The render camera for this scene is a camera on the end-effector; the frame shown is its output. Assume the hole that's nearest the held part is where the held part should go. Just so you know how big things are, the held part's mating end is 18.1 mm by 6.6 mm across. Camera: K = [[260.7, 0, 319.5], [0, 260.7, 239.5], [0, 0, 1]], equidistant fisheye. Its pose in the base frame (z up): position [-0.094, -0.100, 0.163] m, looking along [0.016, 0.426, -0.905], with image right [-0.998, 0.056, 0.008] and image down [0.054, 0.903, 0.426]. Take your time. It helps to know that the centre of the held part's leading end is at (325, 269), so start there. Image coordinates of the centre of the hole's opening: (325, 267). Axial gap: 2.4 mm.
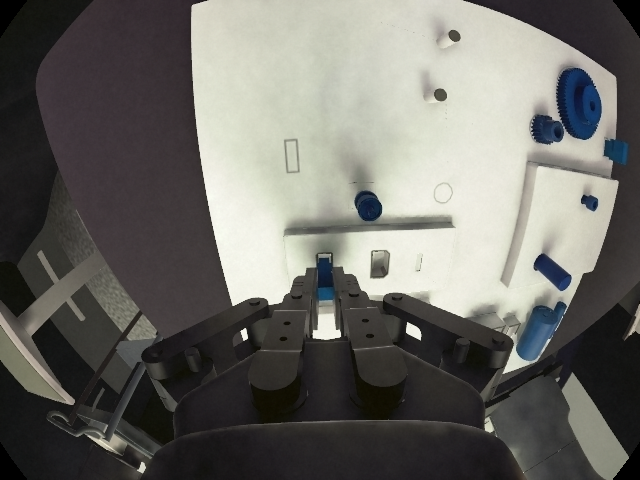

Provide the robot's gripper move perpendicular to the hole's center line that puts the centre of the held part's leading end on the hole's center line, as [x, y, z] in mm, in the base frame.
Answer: [0.0, 0.0, 0.0]

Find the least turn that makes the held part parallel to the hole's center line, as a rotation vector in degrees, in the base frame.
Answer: [2, 0, 0]

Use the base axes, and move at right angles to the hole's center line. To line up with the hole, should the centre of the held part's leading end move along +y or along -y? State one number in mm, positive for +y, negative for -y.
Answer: 0.0

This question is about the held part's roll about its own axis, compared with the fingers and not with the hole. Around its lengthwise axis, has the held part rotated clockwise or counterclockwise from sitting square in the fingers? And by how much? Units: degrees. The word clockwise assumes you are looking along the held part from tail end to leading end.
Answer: Counterclockwise, 3°

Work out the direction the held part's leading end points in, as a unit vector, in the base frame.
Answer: [0.00, -0.03, -1.00]

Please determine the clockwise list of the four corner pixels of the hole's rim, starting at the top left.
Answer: (317, 254), (331, 253), (332, 279), (319, 280)

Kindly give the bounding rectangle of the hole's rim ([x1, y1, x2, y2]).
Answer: [317, 253, 332, 280]

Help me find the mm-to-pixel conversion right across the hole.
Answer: 1.5

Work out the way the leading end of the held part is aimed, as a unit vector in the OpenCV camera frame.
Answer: [-0.01, -0.45, 0.89]

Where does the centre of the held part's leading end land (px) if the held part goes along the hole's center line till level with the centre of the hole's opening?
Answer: (325, 267)
